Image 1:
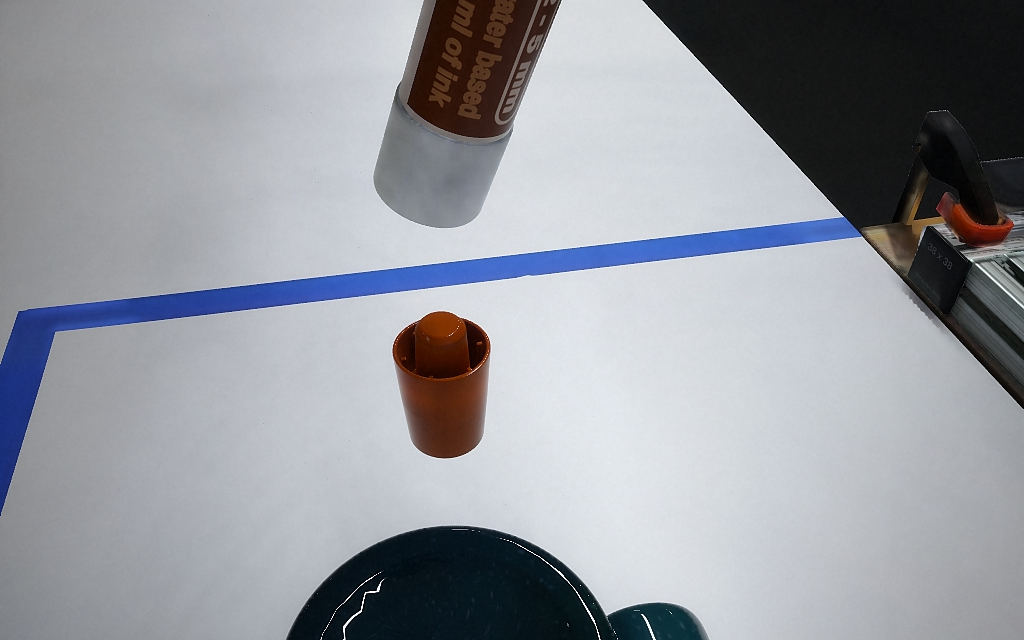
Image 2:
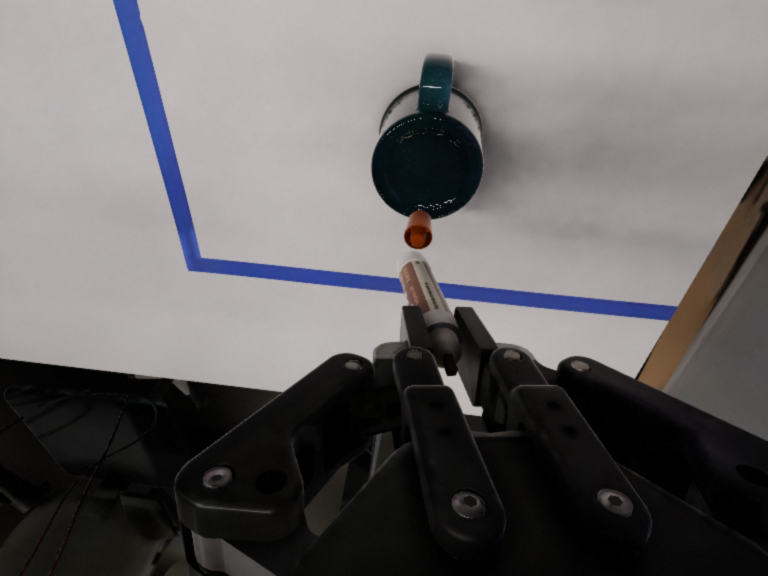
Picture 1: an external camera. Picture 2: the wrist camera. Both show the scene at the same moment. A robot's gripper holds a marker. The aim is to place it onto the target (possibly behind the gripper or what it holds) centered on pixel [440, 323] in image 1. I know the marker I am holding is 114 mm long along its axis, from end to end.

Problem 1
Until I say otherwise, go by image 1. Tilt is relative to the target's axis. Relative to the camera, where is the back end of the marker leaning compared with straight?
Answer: Toward the camera
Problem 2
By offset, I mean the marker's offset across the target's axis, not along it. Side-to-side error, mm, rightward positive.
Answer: -0.6 mm
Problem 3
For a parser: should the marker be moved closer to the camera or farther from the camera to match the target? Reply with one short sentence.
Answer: It should be moved closer to the camera.
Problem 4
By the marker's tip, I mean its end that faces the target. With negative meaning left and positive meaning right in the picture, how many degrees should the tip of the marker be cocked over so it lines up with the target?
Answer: 17°
